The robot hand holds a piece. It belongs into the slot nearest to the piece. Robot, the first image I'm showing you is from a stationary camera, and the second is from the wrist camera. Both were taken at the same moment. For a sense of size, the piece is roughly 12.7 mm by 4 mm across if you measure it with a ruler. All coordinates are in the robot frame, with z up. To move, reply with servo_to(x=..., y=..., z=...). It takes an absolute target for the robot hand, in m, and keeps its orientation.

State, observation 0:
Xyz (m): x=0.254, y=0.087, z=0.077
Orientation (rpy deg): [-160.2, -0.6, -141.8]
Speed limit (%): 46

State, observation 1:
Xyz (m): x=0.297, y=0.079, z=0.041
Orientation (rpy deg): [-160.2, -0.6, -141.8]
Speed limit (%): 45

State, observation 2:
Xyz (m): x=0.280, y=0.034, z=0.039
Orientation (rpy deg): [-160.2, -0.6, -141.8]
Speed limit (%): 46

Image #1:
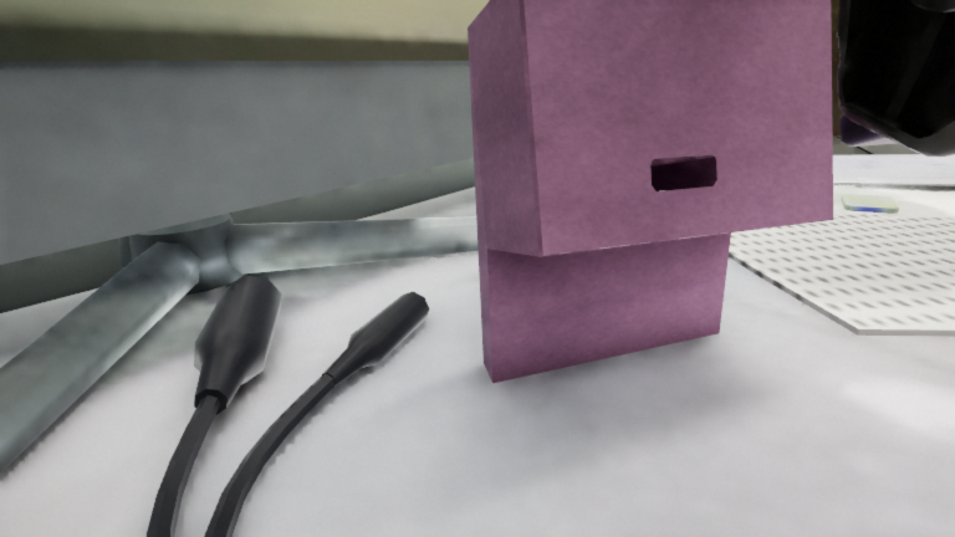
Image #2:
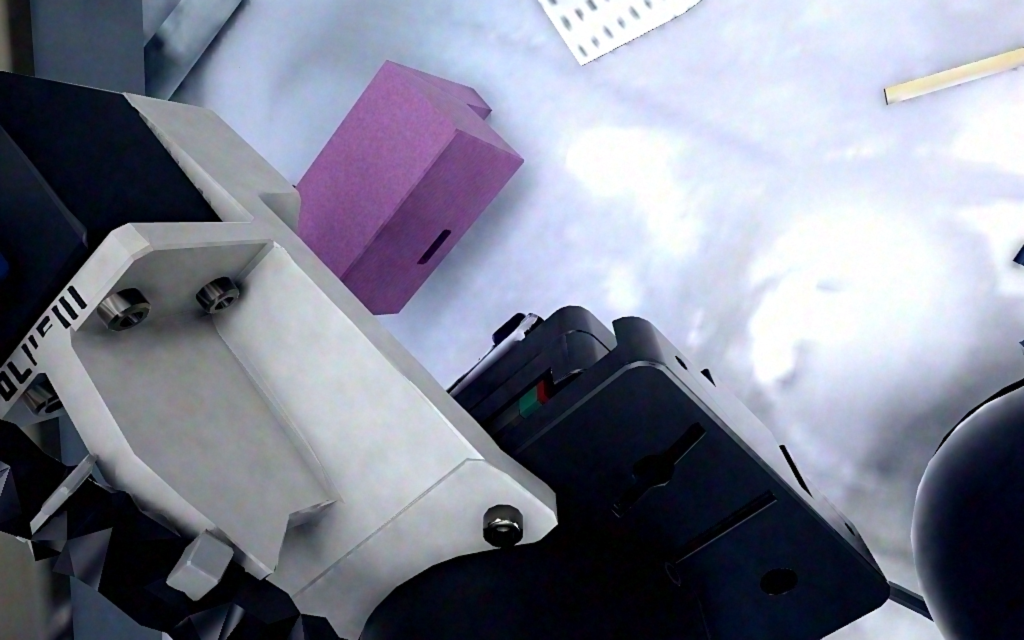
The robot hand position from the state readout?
x=0.280, y=0.034, z=0.039
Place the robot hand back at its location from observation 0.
servo_to(x=0.254, y=0.087, z=0.077)
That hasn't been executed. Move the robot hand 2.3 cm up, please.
servo_to(x=0.280, y=0.034, z=0.062)
